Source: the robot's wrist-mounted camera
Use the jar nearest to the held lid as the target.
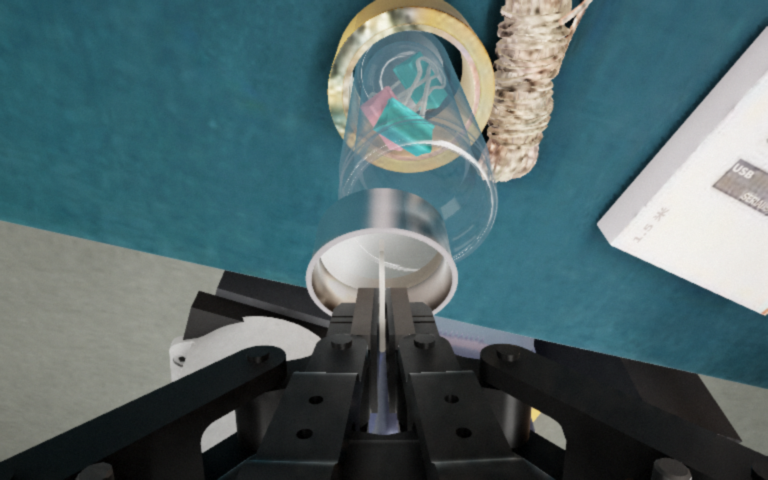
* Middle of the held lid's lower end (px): x=381, y=239
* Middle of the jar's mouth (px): x=418, y=211
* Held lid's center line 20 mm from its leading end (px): x=382, y=280
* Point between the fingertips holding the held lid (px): x=382, y=324
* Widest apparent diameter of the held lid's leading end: 130 px
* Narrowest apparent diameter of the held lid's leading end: 93 px
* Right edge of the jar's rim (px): x=489, y=207
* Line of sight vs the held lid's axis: 44 deg
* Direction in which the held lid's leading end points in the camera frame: [-0.01, -0.70, 0.72]
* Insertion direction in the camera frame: [0.00, -0.57, 0.82]
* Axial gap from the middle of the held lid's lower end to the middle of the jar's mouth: 15 mm
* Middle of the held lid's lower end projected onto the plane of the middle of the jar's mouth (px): x=381, y=217
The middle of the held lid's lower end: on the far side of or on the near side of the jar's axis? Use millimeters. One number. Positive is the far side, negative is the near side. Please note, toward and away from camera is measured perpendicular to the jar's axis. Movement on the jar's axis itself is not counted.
2
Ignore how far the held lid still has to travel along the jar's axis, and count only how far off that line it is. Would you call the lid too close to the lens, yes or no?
No
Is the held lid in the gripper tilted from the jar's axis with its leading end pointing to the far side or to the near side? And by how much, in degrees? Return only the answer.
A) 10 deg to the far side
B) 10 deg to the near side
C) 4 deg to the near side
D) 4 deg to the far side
B
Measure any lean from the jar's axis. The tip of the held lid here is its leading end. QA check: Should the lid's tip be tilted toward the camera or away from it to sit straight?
The tip should be tilted 10° away from the camera.
